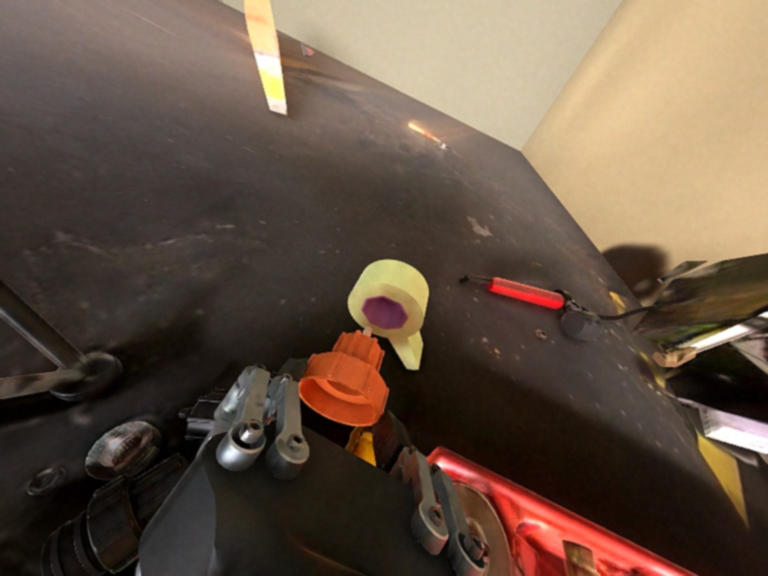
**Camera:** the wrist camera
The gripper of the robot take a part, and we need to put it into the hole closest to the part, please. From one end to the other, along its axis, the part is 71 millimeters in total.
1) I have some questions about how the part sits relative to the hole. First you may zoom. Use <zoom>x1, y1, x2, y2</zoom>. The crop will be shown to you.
<zoom>270, 260, 460, 450</zoom>
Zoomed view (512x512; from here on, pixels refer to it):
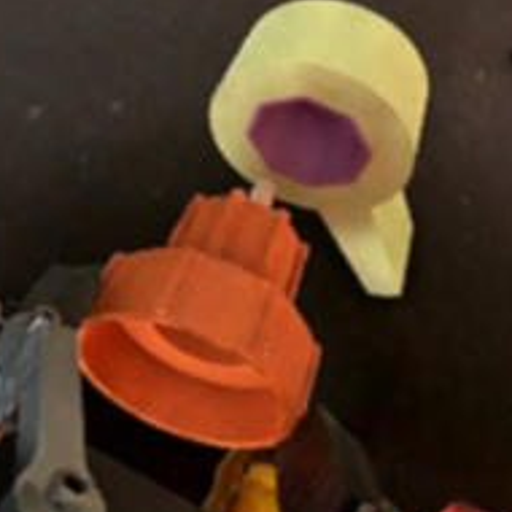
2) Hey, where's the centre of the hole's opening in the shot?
(307, 144)
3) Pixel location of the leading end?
(266, 184)
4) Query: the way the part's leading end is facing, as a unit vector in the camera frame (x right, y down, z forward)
[0.26, -0.57, 0.78]
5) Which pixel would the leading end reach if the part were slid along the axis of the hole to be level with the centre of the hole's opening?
(283, 146)
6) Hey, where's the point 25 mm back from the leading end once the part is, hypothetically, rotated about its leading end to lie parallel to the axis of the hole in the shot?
(241, 245)
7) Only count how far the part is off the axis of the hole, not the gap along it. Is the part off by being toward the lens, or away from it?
Away from the lens, 5.8 mm.
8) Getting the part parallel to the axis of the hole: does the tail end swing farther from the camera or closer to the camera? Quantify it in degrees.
4.4° farther
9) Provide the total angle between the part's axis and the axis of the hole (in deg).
4.4
